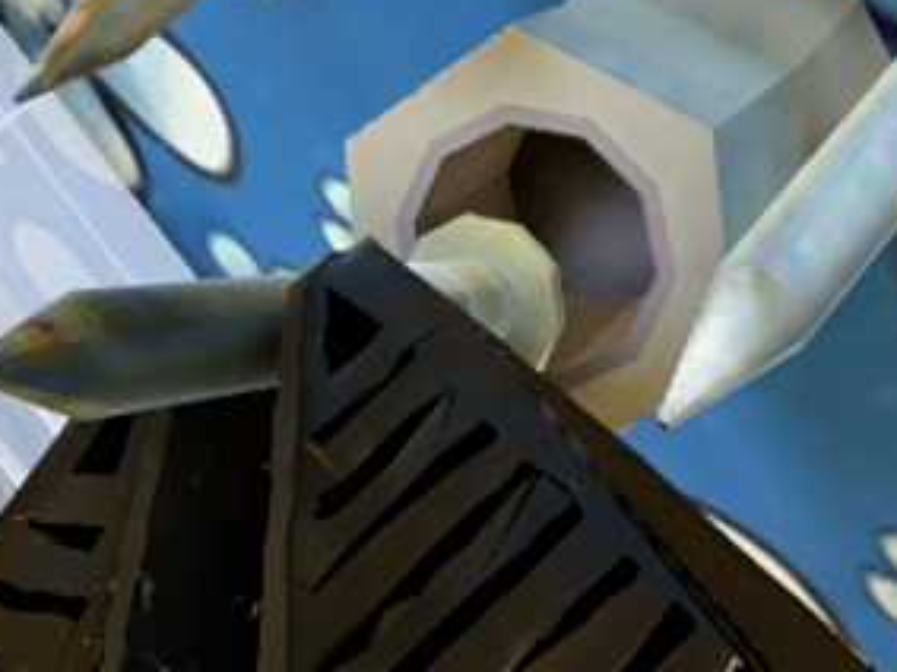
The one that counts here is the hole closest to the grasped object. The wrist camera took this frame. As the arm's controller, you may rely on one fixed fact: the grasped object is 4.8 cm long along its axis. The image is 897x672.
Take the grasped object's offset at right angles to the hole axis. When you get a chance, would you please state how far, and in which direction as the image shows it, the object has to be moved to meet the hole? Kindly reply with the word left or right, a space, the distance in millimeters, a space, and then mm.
right 1.7 mm
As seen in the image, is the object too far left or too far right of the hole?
Too far left
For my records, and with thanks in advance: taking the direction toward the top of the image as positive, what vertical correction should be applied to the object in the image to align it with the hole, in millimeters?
+2.7 mm
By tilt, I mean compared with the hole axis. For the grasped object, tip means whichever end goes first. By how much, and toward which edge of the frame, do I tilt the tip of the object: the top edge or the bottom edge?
9° toward the top edge
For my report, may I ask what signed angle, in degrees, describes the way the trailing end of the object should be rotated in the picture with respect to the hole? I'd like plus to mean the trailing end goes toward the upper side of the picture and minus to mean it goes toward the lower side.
-9°
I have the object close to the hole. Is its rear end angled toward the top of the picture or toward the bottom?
Top
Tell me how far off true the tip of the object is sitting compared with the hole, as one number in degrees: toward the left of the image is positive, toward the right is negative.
-5°
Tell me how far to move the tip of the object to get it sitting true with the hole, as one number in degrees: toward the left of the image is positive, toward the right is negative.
5°
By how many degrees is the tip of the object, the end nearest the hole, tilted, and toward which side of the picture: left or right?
5° to the right
